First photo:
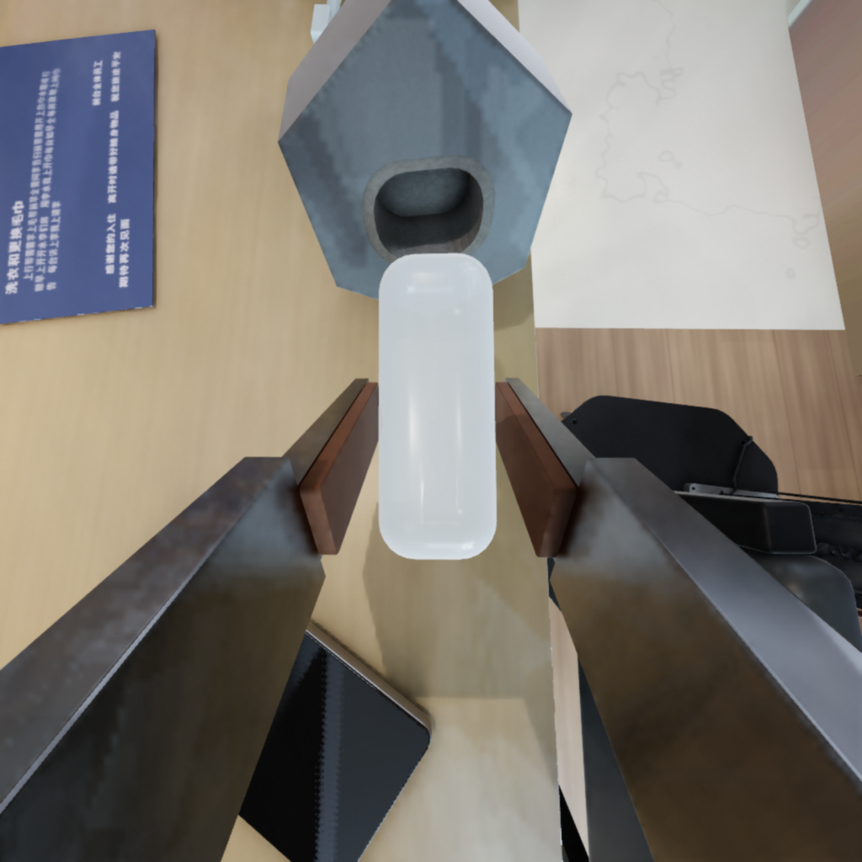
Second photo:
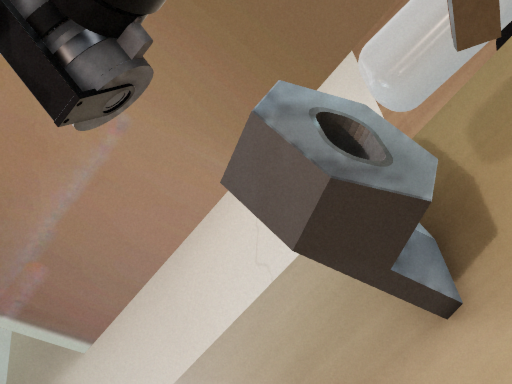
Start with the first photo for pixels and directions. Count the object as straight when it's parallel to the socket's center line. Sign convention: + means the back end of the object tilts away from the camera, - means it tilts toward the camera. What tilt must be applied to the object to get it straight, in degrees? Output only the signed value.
-18
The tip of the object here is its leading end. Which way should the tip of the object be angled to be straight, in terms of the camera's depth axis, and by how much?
Away from the camera, 18°
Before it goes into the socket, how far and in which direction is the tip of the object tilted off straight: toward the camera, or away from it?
18° toward the camera
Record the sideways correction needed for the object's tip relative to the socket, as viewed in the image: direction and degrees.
Left, 8°
